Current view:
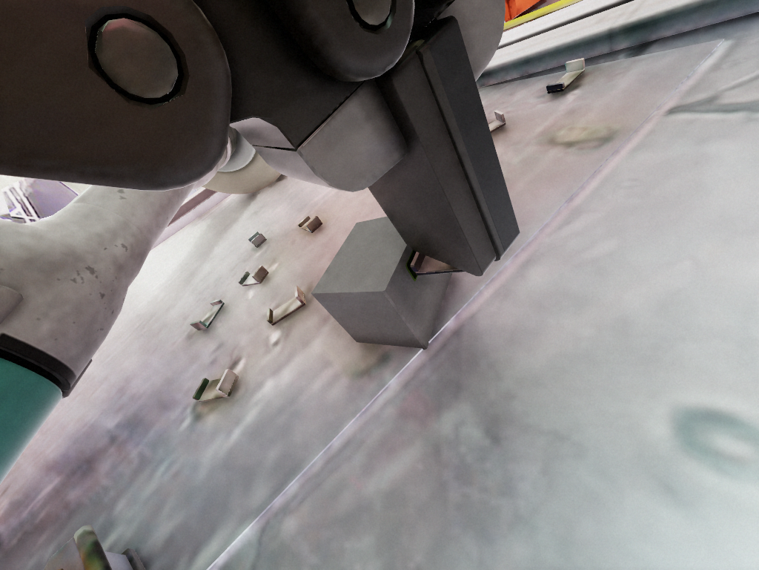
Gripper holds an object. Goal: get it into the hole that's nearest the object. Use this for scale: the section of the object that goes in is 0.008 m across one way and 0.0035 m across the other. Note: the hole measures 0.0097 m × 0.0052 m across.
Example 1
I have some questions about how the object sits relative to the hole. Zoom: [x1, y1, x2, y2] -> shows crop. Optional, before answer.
[360, 220, 460, 320]
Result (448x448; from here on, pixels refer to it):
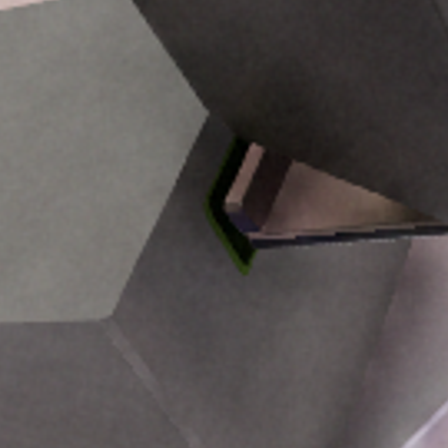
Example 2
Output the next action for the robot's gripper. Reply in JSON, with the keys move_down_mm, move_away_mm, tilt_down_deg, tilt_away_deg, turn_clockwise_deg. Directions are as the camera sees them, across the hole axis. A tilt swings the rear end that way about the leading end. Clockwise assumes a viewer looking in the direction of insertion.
{"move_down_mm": 0.0, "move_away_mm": 3.5, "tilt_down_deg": 1, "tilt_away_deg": 5, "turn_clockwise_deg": 3}
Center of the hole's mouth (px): (254, 174)
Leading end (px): (262, 174)
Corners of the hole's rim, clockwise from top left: (262, 82), (298, 147), (246, 269), (206, 204)
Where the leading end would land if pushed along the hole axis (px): (221, 178)
